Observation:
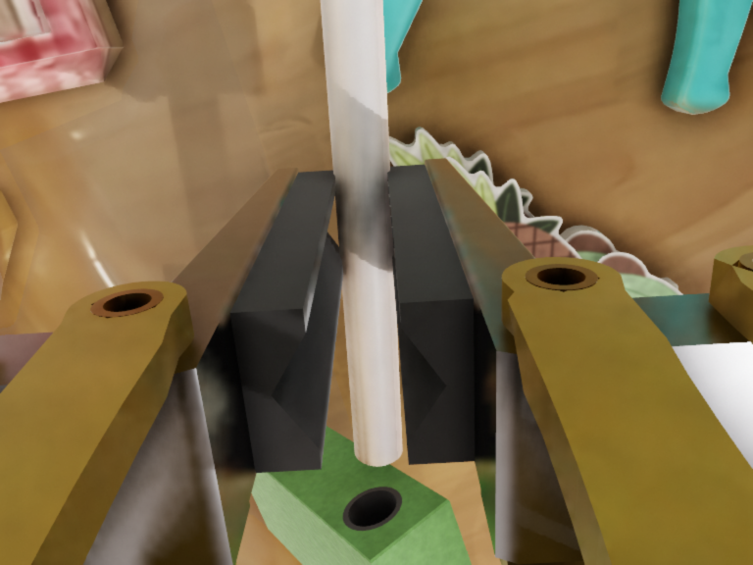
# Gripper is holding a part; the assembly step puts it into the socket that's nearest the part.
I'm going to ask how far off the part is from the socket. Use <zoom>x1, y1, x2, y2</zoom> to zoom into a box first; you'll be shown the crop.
<zoom>220, 225, 560, 565</zoom>
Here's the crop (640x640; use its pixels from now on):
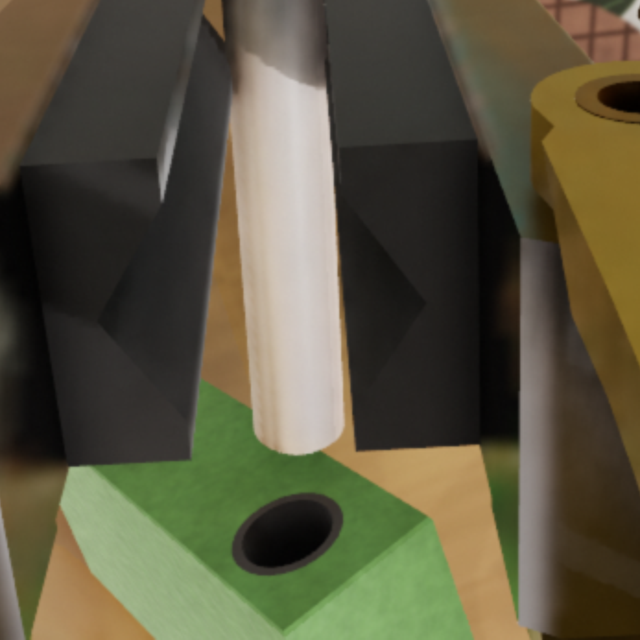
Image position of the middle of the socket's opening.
(287,532)
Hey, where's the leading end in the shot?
(299,429)
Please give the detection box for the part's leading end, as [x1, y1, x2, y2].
[254, 403, 344, 458]
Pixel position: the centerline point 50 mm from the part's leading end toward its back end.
(275,39)
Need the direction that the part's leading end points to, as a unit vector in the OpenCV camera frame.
[0.05, 0.93, 0.36]
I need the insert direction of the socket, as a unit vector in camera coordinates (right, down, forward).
[0.31, 0.90, 0.32]
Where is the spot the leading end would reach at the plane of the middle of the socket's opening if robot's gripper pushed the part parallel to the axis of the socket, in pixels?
(327,505)
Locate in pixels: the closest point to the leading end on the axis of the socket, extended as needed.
(257,456)
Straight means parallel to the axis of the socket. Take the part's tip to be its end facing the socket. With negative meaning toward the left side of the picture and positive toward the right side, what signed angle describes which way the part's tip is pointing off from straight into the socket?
-14°
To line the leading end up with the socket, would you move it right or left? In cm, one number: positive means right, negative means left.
-0.6
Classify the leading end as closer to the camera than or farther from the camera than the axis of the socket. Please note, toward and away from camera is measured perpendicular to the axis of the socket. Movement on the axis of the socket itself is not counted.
farther
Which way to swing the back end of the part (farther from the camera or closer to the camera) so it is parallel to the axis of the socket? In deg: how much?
farther, 5°
